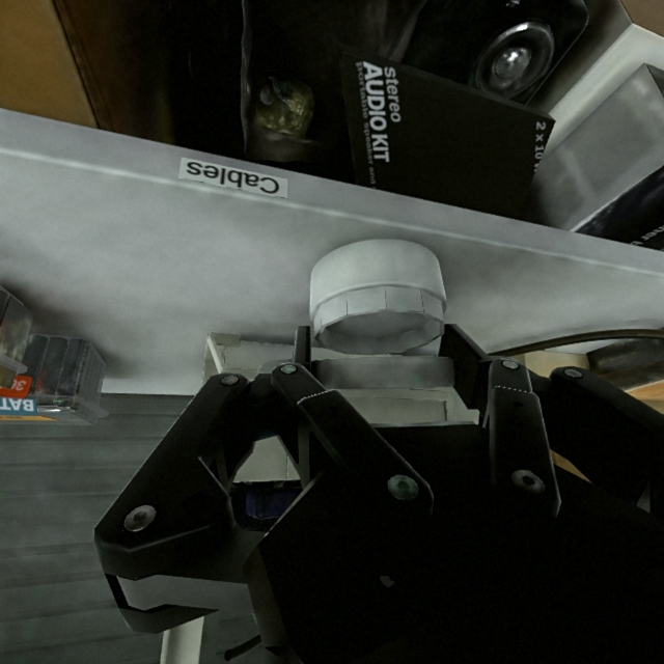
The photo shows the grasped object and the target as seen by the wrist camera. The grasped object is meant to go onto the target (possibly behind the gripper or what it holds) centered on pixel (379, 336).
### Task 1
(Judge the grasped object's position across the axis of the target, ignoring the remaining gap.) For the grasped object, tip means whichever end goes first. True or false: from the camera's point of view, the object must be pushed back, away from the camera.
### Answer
False
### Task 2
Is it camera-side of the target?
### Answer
No.
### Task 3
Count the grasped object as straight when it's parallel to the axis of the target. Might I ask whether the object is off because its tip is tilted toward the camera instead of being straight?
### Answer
Yes
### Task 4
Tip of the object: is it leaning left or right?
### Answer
Right.
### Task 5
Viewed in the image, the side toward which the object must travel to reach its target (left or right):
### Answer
Right
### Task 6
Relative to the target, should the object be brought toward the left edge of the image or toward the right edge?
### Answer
It should be brought toward the right edge.
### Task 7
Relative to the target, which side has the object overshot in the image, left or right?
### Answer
Left
